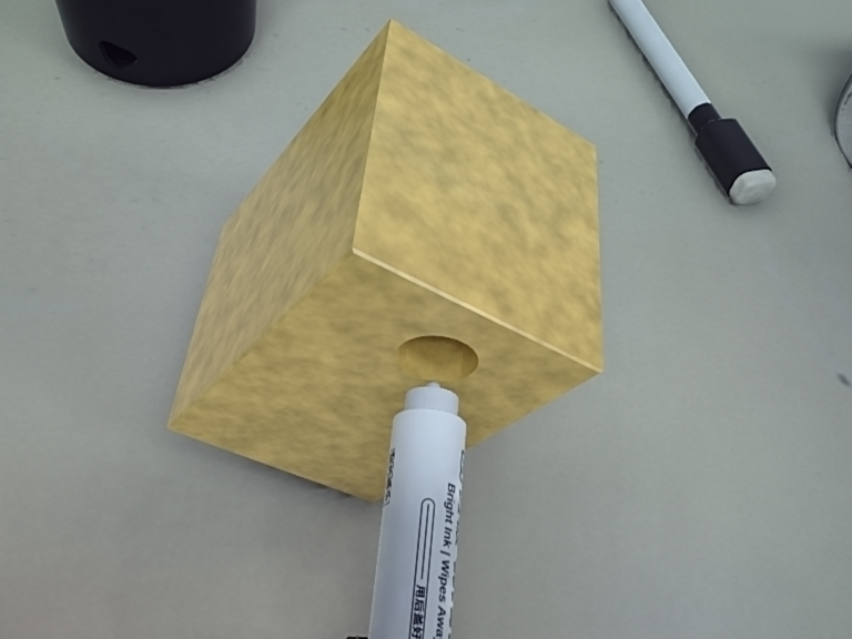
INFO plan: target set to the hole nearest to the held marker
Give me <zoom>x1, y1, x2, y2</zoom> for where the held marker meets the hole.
<zoom>200, 270, 560, 630</zoom>
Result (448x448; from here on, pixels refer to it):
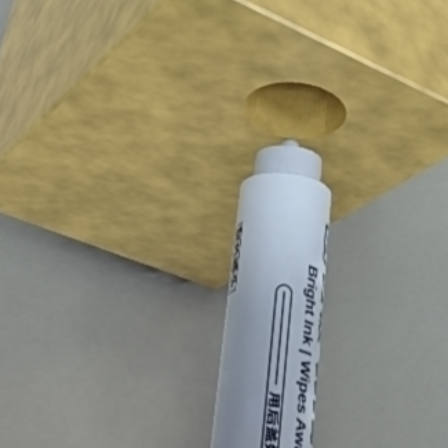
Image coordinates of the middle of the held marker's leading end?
(290, 139)
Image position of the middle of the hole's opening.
(294, 111)
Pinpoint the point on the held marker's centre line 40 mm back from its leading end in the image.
(265, 411)
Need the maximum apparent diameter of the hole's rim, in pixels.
103 px
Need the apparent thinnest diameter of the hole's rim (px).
56 px
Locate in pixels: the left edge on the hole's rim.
(243, 106)
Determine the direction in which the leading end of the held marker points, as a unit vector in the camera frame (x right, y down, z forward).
[0.09, -0.88, 0.47]
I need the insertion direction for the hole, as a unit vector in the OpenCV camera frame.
[0.08, -0.81, 0.58]
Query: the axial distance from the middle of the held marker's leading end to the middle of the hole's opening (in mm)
2.4 mm
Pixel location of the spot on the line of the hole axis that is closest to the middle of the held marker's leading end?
(293, 125)
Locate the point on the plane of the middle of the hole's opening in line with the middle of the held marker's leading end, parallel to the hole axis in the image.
(291, 126)
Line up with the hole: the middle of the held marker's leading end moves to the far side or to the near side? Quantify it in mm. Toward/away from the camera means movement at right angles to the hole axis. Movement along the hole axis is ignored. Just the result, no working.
near side, 4.2 mm
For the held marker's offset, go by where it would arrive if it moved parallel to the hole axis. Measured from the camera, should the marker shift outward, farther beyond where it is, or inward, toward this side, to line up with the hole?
Inward
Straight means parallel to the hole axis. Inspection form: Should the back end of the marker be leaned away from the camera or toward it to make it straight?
The back end should be leaned 7° toward the camera.
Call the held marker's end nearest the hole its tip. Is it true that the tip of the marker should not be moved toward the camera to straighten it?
Yes
